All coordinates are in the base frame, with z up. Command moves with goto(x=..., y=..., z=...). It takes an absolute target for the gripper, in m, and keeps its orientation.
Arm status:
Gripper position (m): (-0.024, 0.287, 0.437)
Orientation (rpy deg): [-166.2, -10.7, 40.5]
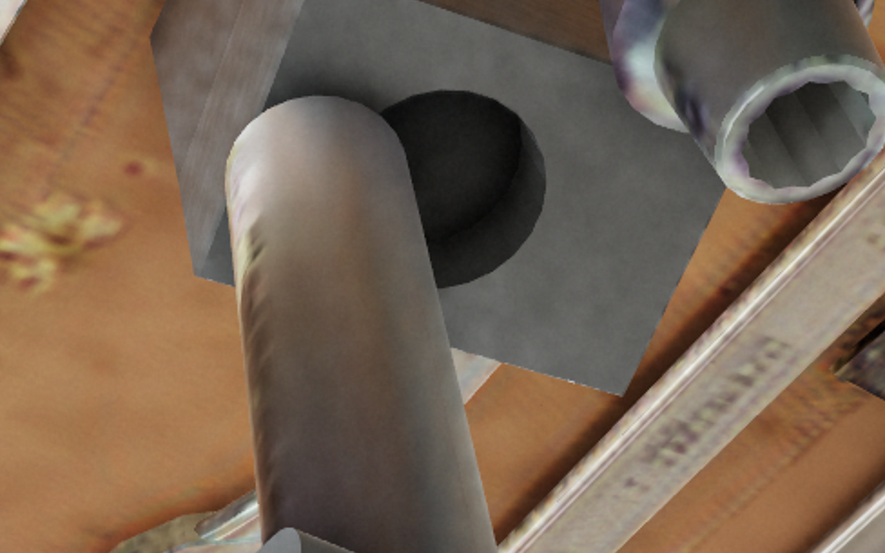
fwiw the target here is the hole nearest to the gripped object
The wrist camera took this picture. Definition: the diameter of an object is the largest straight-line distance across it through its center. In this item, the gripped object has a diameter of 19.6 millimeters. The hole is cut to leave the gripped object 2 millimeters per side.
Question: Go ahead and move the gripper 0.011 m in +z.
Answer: goto(x=-0.024, y=0.287, z=0.448)
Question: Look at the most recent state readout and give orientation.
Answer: [-166.2, -10.7, 40.5]
